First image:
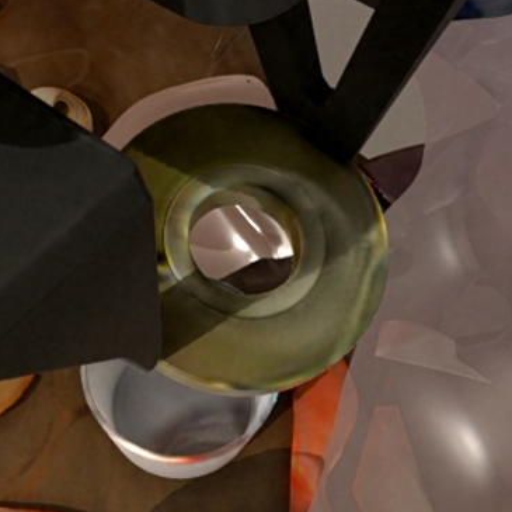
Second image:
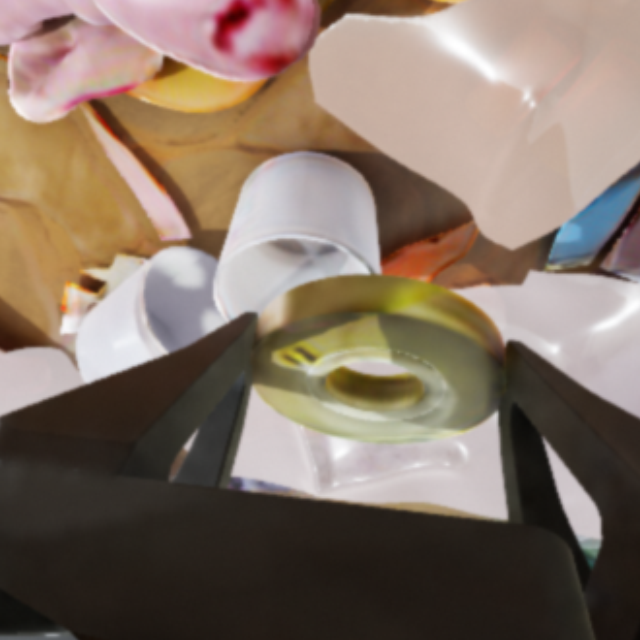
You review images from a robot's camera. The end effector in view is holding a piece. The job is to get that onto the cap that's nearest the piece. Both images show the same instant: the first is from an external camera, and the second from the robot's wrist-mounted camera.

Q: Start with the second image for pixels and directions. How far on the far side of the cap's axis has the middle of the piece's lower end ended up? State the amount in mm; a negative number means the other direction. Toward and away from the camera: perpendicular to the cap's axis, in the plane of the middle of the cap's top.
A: -2.8
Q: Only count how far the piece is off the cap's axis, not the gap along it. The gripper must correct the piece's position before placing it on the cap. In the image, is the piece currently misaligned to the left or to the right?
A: To the right
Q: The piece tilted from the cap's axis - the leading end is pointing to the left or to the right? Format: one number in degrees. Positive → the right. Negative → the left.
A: +4
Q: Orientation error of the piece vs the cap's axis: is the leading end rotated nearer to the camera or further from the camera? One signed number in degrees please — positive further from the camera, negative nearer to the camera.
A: -7
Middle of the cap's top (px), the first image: (183, 362)
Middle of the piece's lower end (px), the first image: (239, 256)
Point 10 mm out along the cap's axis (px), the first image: (184, 347)
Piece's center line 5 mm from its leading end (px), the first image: (243, 247)
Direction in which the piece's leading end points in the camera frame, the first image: [-0.22, 0.20, 0.95]
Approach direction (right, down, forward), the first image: [-0.16, 0.33, 0.93]
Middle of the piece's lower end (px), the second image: (377, 350)
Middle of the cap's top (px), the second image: (297, 298)
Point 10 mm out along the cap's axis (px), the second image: (294, 328)
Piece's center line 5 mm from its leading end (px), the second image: (376, 369)
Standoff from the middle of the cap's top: 17.7 mm
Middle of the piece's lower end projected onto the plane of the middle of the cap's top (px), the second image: (376, 294)
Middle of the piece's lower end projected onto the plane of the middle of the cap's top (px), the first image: (232, 292)
